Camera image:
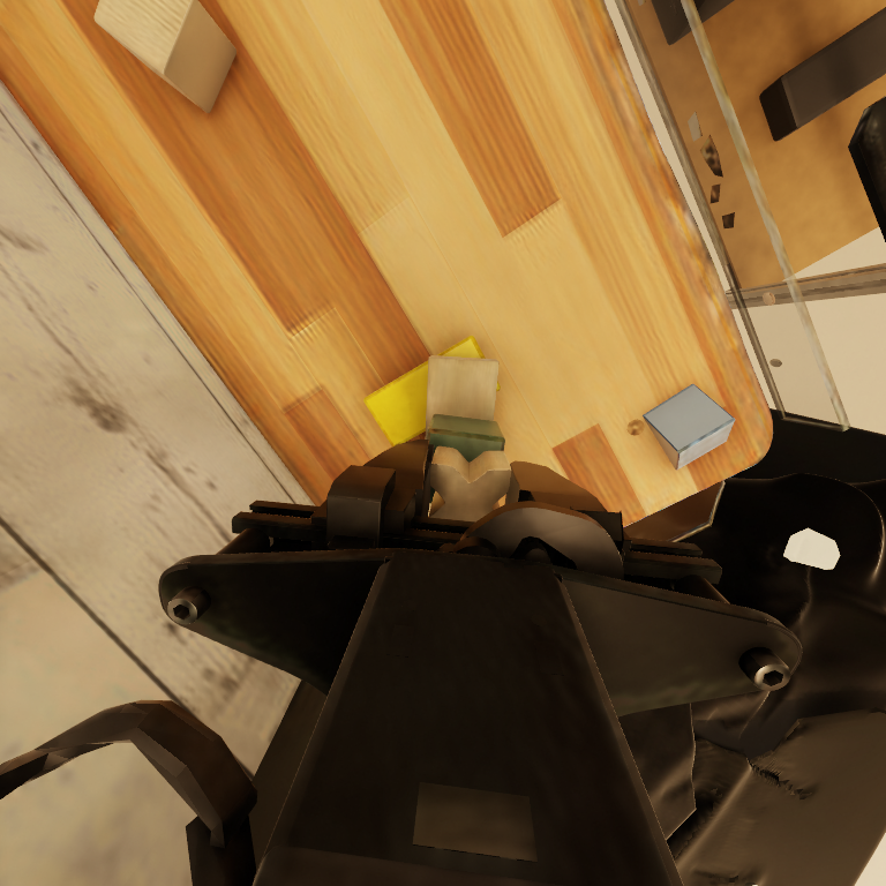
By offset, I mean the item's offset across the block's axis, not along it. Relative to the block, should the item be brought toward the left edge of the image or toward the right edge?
It should be brought toward the left edge.
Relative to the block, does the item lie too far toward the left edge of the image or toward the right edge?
It lies too far toward the right edge.
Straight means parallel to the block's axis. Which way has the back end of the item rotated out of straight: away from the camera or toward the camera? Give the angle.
Toward the camera, 4°
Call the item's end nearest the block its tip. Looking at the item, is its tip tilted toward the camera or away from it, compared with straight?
away
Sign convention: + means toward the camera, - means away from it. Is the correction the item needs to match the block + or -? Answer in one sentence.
The correction is +.
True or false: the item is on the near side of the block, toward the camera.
False
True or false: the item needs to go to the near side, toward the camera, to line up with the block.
True
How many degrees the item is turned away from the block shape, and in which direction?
2° counterclockwise
